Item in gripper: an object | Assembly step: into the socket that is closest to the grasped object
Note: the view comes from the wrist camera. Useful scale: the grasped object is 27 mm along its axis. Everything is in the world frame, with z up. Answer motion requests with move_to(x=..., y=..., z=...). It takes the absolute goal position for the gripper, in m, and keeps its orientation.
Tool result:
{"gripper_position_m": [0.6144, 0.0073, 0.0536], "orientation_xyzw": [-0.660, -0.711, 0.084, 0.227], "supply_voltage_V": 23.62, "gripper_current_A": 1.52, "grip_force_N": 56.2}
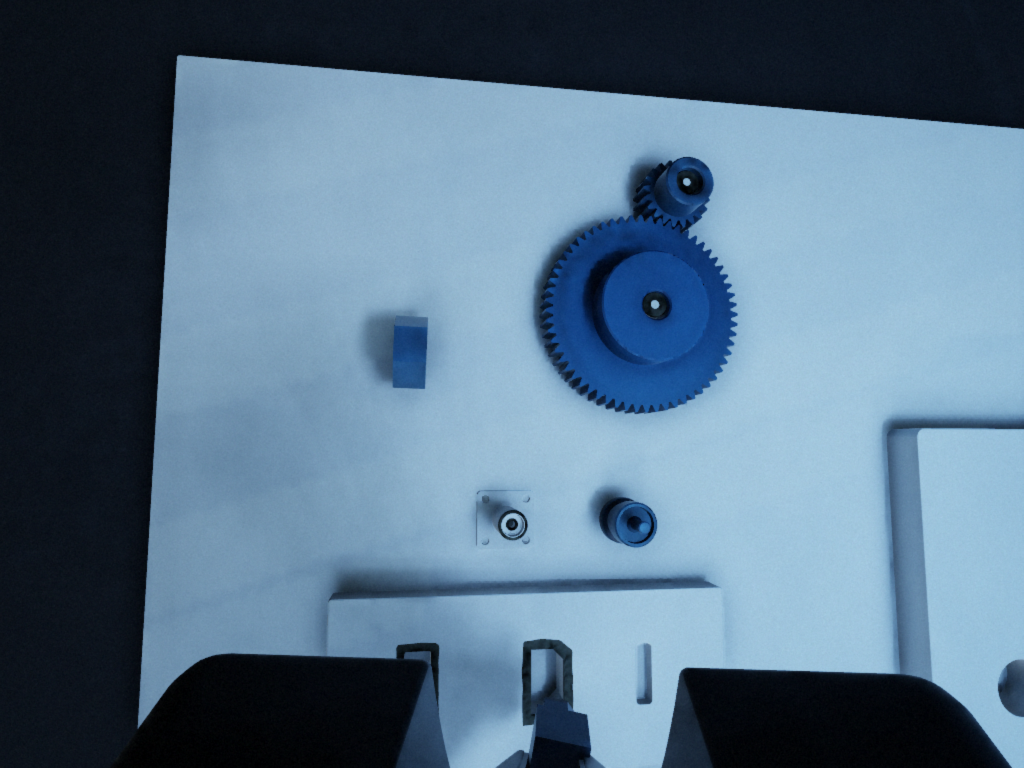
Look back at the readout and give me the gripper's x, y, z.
[0.6144, 0.0073, 0.0536]
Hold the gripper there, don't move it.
move_to(x=0.6144, y=0.0073, z=0.0536)
